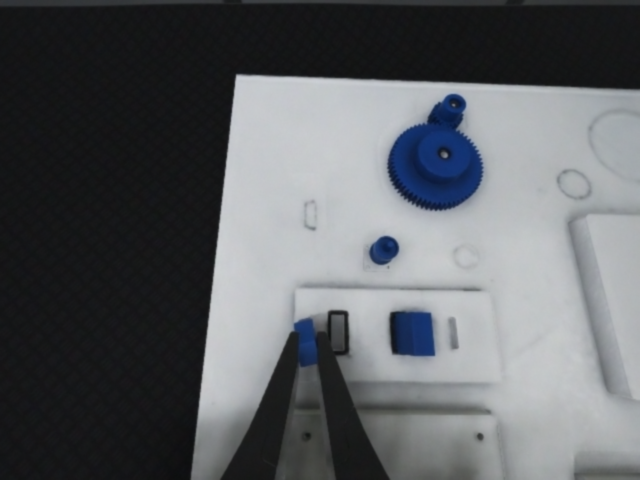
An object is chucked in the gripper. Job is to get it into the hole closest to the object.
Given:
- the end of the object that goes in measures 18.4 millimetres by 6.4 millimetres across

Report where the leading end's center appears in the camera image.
(308, 335)
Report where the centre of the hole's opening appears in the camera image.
(337, 332)
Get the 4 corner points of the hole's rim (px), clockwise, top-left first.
(331, 314), (344, 314), (344, 351), (331, 350)
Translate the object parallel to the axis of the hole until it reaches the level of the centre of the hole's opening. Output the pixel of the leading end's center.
(308, 334)
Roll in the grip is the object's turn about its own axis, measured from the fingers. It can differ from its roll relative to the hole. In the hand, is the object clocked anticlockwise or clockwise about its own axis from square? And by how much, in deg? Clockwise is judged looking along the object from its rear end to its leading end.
anticlockwise, 14.6°
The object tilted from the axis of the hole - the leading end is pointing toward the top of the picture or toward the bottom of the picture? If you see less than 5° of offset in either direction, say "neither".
up
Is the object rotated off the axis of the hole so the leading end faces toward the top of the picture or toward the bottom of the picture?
up
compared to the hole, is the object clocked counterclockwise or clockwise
counterclockwise
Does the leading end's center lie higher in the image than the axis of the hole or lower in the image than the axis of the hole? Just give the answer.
lower
